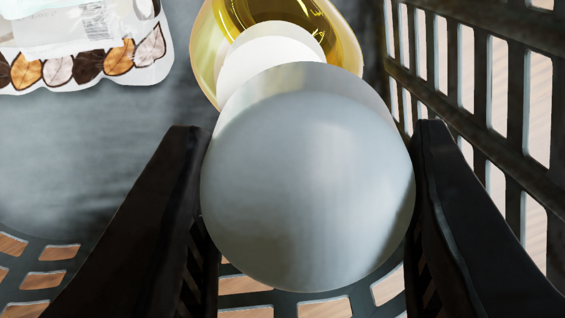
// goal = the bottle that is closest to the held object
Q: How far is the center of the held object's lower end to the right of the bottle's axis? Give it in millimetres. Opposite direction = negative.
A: 6.7
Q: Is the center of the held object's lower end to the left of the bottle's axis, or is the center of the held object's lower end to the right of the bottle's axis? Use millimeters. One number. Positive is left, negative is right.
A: -6.7
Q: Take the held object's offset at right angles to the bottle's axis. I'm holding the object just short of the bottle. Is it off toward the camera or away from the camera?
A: It's off away from the camera.
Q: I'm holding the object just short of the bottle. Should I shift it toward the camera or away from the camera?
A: I should shift it toward the camera.
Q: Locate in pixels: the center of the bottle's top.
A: [273, 95]
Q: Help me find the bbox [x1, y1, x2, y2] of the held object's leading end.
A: [213, 61, 397, 233]
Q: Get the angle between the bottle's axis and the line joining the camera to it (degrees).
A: 15°
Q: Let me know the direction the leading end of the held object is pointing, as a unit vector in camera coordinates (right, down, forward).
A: [0.02, -0.36, 0.93]
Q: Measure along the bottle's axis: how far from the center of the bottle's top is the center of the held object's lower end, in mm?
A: Can't tell exactly when looking along the axis: roughly 30 to 44 mm. A side view would help.
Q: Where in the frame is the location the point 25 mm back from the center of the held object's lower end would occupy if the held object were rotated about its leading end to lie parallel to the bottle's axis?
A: [309, 213]
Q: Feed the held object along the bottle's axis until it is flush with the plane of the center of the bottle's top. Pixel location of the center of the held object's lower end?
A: [301, 103]
